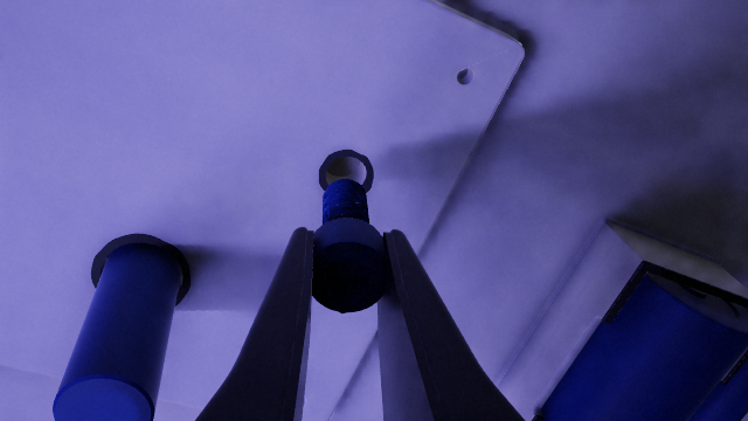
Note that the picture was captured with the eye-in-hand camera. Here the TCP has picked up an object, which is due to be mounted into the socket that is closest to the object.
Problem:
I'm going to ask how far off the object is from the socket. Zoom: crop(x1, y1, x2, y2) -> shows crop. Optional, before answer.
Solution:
crop(230, 80, 450, 300)
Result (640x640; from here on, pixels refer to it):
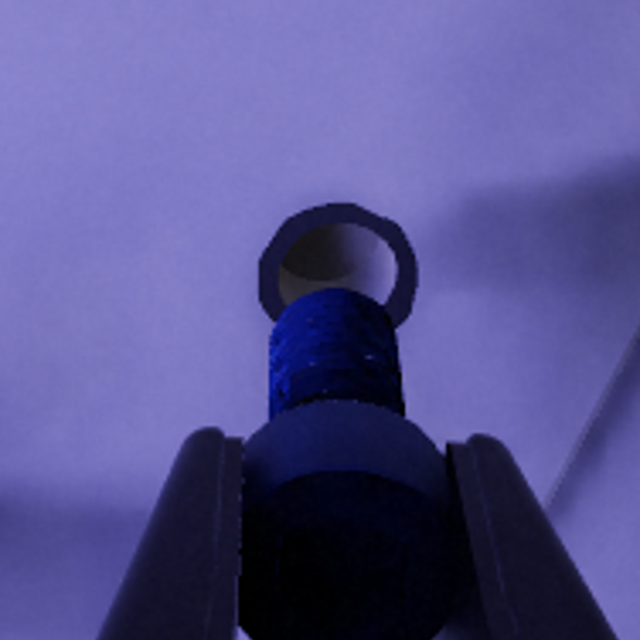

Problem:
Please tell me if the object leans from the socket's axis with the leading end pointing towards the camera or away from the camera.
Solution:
Away

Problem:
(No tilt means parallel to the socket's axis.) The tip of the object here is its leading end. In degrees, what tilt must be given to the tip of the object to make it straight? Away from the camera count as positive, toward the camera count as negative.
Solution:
-2°

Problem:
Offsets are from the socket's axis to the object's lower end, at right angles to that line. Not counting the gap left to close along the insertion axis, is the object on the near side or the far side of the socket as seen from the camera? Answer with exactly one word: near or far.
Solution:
near

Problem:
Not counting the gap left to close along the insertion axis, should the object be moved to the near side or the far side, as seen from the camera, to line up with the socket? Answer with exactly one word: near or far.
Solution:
far

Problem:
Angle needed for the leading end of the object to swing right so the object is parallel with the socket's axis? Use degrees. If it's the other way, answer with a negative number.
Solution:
-6

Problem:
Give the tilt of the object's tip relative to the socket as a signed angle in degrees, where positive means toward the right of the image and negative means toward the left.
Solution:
+6°

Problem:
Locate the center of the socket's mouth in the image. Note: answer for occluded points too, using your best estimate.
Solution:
[338, 278]

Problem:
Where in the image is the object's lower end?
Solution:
[333, 341]

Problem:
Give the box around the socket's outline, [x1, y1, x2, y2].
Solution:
[277, 223, 398, 333]

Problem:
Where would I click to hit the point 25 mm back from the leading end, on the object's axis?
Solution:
[336, 546]

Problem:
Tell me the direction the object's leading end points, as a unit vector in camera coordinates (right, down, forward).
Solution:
[-0.04, -0.45, 0.89]

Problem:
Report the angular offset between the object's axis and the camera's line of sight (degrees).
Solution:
26 degrees

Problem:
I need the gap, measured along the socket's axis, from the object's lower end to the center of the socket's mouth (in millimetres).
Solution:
17 mm

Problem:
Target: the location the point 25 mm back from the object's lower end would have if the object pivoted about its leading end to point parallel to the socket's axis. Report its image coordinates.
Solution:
[388, 548]
